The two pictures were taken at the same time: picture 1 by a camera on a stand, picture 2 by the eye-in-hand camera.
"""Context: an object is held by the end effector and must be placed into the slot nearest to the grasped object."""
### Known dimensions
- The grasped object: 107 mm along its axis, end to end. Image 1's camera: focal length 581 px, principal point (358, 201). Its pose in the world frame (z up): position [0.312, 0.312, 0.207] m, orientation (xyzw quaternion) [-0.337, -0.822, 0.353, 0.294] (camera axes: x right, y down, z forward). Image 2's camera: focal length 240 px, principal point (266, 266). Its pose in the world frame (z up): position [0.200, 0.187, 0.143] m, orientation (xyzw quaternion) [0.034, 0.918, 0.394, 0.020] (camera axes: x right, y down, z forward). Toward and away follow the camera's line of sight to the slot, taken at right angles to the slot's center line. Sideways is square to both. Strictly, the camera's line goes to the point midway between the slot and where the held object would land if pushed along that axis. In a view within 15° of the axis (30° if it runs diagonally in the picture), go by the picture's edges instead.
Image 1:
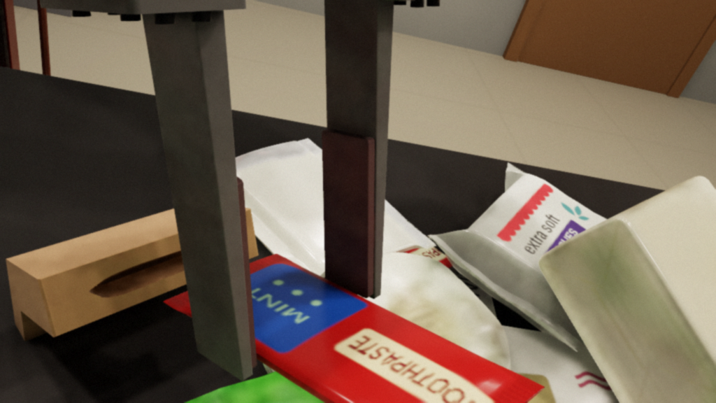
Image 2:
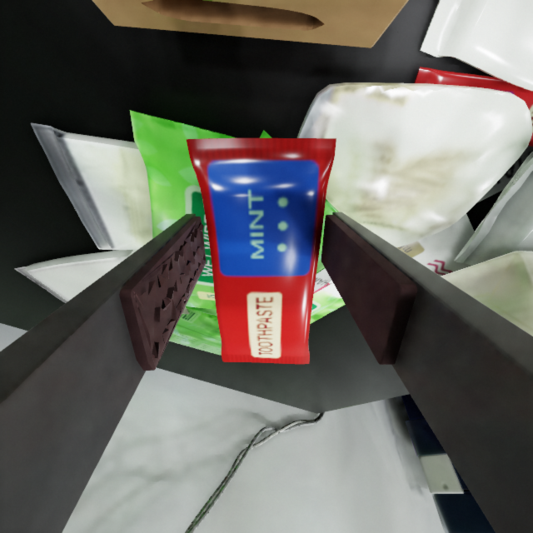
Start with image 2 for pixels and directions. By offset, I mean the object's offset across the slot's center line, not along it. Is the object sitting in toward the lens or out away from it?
in
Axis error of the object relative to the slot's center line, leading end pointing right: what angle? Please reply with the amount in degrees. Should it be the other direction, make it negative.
-5.2
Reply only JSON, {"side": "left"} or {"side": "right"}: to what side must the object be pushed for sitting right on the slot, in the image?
{"side": "left"}
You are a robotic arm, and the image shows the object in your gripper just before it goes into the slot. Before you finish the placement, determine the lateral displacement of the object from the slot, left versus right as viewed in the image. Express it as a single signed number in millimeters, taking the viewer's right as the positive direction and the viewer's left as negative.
+9.0 mm
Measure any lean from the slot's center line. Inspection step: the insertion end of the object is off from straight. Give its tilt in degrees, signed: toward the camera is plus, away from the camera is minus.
10.7°
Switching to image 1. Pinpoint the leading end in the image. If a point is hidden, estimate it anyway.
(224, 275)
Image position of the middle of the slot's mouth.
(159, 269)
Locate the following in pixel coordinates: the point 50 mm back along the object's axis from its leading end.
(331, 333)
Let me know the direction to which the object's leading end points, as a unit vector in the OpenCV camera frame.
[-0.77, -0.27, 0.58]
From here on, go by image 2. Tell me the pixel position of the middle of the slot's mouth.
(235, 14)
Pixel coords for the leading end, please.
(262, 137)
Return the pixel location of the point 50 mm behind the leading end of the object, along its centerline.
(265, 273)
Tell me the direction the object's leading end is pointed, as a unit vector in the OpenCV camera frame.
[-0.02, -0.88, -0.47]
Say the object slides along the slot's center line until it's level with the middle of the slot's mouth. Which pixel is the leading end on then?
(267, 16)
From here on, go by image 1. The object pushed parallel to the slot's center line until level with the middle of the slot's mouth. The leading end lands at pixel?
(180, 259)
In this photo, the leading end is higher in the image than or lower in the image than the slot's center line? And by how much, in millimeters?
higher, 6.2 mm
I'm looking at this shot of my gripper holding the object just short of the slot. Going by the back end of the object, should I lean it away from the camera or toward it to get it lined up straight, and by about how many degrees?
Toward the camera, 10.6°
